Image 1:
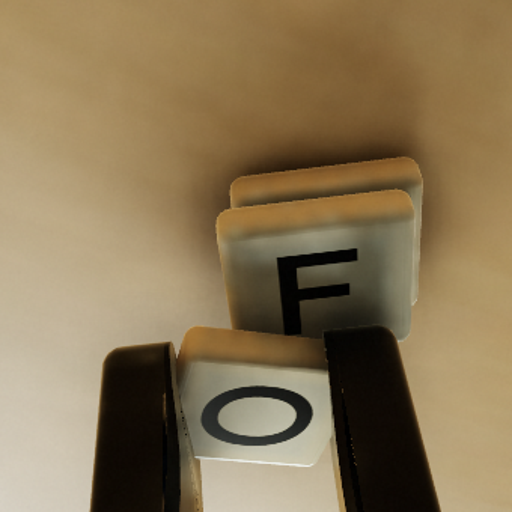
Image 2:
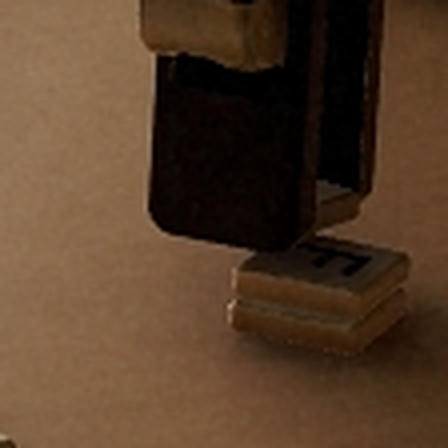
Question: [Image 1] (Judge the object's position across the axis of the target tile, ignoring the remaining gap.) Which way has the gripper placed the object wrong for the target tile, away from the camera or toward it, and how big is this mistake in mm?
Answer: Away from the camera, 11.7 mm.

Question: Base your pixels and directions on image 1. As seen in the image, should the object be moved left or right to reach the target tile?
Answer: Right

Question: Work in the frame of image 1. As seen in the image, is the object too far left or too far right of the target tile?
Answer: Too far left

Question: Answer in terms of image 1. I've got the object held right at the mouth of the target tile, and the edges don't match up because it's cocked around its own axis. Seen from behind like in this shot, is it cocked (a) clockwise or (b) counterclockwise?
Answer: a

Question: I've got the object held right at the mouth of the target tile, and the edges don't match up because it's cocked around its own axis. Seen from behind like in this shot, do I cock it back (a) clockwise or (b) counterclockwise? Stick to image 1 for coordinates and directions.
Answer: b

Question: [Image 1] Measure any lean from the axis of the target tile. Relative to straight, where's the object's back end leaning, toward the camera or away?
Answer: It's leaning away from the camera.
